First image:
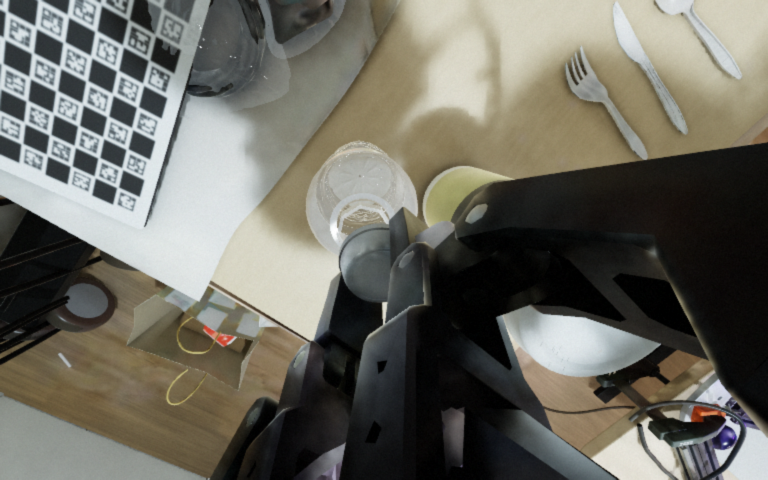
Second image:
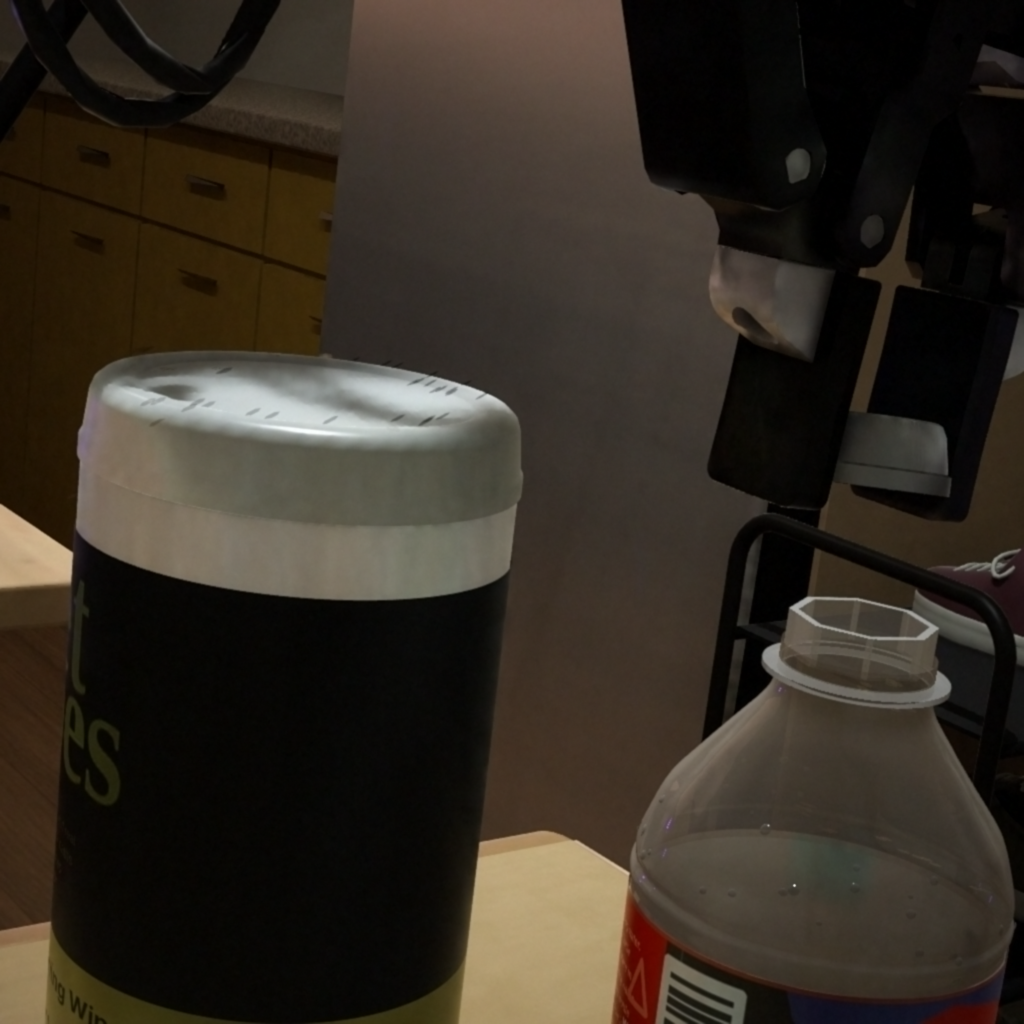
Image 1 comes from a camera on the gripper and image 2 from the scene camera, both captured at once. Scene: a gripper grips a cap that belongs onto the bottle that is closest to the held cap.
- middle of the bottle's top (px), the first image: (364, 232)
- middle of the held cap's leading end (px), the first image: (378, 257)
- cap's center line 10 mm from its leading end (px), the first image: (381, 273)
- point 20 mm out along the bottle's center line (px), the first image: (365, 249)
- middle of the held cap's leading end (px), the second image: (857, 485)
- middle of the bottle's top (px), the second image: (864, 617)
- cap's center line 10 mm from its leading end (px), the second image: (865, 425)
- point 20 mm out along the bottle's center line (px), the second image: (883, 500)
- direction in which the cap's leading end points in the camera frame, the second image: [-0.13, 0.99, 0.04]
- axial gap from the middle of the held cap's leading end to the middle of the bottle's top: 21 mm
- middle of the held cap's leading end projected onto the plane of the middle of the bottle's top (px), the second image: (837, 607)
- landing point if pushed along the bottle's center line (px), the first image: (375, 239)

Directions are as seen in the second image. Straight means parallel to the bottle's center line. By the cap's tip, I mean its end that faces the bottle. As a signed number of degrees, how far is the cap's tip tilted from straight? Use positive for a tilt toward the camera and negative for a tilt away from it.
+11.1°

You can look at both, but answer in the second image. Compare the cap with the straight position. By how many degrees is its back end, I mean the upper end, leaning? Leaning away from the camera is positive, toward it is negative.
+11.1°

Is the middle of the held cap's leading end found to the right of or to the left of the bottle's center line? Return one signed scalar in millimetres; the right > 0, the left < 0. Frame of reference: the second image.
-5

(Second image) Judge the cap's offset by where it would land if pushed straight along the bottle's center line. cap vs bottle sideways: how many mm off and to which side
5 mm, left

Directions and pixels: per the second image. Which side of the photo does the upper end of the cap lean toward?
The left.

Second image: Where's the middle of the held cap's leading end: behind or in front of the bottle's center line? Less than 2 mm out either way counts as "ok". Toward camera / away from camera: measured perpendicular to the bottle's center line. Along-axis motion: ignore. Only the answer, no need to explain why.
behind

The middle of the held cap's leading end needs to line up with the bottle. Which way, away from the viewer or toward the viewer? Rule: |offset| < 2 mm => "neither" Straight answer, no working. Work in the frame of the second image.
toward
